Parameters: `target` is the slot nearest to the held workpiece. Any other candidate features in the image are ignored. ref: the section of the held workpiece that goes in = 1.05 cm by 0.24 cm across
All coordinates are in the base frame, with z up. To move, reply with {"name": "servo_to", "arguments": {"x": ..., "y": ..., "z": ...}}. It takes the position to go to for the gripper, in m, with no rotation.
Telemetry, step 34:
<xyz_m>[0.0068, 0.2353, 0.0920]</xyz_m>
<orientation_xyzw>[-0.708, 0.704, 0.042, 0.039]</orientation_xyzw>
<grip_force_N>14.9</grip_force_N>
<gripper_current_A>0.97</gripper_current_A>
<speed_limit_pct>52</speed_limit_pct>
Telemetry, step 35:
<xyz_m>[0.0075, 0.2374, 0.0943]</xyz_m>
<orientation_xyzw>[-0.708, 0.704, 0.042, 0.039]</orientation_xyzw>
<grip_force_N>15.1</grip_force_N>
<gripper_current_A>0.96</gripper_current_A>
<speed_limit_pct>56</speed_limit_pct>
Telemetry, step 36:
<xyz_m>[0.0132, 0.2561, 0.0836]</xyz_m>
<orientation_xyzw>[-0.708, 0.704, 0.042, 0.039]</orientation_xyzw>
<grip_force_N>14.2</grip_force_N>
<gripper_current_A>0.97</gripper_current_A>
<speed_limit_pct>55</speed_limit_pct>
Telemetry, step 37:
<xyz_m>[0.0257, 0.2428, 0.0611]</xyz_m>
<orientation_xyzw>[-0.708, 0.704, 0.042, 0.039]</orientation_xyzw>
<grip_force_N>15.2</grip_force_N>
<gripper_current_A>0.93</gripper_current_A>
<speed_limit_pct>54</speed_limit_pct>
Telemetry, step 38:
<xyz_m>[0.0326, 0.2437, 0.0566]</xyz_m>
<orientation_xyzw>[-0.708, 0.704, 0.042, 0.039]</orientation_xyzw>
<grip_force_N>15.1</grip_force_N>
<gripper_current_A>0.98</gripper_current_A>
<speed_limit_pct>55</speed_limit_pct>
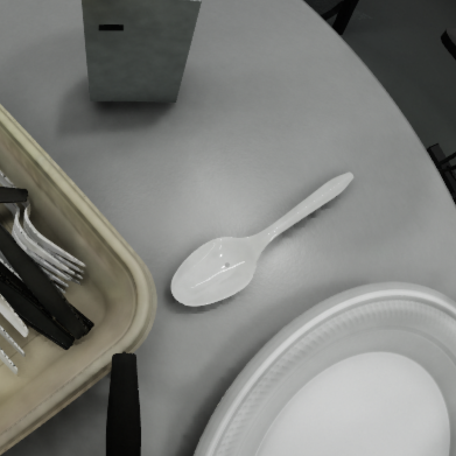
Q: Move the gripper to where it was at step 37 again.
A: {"name": "servo_to", "arguments": {"x": 0.0257, "y": 0.2428, "z": 0.0611}}
